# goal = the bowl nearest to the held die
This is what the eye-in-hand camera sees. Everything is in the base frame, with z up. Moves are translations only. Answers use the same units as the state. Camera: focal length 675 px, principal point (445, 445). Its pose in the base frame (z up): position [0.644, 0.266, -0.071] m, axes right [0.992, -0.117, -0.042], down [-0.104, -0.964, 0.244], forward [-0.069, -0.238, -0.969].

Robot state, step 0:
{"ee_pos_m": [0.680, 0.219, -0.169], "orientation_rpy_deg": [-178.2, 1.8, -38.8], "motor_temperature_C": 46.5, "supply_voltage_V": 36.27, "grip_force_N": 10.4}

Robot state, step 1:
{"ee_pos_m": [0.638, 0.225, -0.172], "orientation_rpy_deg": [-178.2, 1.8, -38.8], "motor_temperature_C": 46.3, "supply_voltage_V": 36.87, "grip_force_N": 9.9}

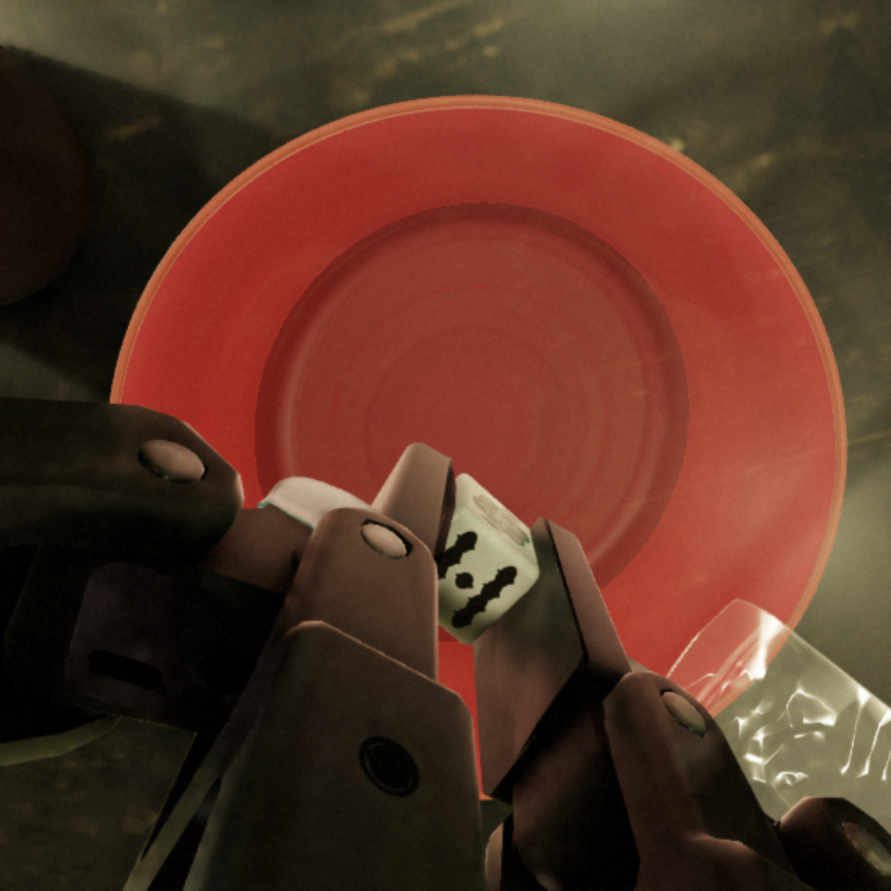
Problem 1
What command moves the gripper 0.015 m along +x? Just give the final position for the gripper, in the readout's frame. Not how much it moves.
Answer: [0.653, 0.225, -0.172]

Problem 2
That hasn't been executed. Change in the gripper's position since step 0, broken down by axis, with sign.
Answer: [-0.042, 0.006, -0.003]
